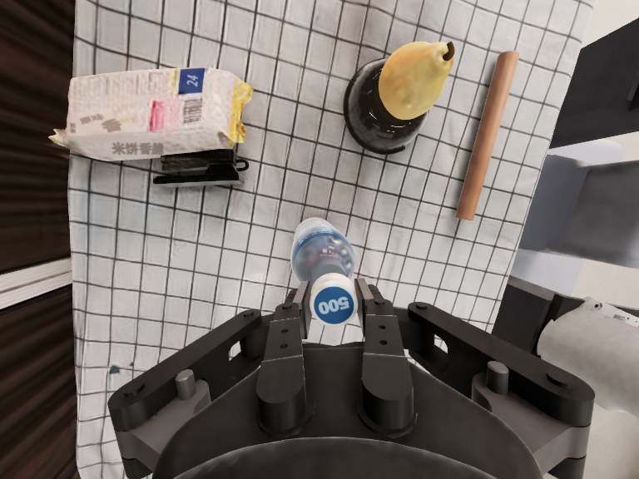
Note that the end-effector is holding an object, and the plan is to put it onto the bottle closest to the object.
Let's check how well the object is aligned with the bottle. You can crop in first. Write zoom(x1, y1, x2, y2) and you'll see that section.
zoom(290, 240, 390, 340)
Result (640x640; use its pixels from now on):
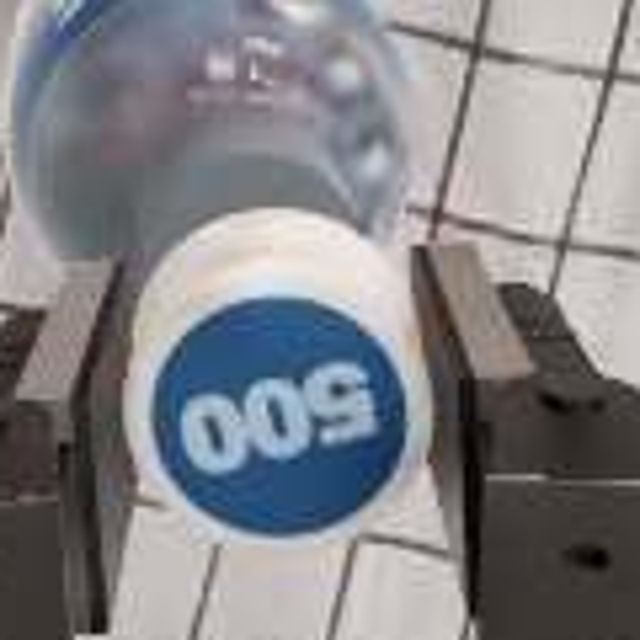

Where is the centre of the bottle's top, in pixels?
[255, 256]

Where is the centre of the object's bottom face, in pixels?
[275, 347]

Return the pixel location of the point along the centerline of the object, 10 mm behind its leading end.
[277, 386]

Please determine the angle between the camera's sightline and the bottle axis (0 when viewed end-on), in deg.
22.1

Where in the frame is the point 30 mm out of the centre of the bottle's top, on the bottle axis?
[295, 367]

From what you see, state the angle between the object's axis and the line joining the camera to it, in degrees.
22.9

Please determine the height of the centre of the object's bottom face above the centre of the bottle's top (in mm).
14.4

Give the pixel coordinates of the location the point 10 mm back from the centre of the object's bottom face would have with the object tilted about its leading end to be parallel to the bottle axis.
[289, 388]

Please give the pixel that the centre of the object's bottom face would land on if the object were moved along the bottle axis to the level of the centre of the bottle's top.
[258, 295]

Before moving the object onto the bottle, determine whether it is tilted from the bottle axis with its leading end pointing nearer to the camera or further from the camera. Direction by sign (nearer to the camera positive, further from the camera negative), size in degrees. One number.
-3.7

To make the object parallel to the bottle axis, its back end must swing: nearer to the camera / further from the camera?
Further

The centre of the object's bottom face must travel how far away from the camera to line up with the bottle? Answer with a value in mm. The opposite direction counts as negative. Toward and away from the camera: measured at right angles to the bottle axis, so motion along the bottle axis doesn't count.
-4.8

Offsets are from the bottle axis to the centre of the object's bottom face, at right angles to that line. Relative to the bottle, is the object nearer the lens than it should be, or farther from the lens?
Farther

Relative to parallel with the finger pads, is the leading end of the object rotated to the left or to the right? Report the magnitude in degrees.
0.4° left

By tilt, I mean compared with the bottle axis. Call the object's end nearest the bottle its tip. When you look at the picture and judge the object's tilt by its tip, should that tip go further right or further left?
The tip should go further left.

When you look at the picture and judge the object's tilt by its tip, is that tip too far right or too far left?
The tip is too far right.

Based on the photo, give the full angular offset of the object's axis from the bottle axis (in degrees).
7.5
